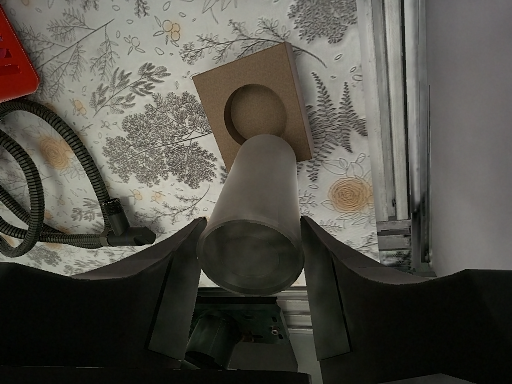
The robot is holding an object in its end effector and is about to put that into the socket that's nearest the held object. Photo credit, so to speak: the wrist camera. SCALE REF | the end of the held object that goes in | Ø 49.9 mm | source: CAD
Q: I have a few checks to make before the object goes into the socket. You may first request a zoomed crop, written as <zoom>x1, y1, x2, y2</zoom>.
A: <zoom>50, 40, 360, 350</zoom>
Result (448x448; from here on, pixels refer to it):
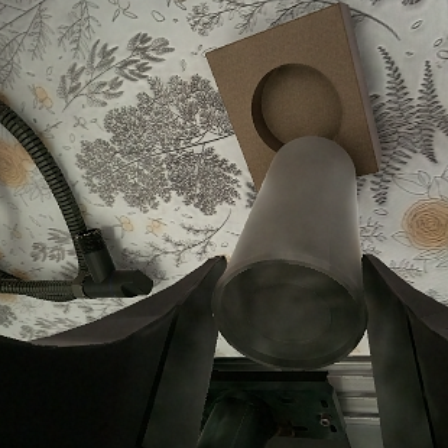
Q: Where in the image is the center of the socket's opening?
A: (295, 113)
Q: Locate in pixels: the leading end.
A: (312, 176)
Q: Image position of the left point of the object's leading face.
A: (270, 175)
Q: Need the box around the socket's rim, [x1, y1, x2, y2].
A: [251, 63, 342, 158]
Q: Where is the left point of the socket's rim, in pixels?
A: (251, 111)
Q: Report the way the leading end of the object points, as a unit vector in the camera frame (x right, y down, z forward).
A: [0.10, -0.51, 0.85]
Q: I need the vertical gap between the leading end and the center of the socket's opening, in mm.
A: 7.3
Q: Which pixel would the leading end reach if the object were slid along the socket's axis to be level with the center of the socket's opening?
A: (314, 172)
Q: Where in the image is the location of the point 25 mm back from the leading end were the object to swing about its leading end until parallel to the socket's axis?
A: (302, 193)
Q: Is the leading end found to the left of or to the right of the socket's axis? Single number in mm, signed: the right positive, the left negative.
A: 11.9
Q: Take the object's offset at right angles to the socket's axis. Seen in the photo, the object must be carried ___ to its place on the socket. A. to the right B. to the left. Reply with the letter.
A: B
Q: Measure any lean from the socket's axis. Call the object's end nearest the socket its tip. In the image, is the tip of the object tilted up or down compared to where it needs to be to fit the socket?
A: up
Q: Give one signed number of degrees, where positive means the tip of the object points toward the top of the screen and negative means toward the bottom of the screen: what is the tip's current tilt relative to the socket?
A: 3
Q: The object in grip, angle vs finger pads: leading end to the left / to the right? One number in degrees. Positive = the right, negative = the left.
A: 5
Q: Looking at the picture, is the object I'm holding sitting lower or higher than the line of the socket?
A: lower
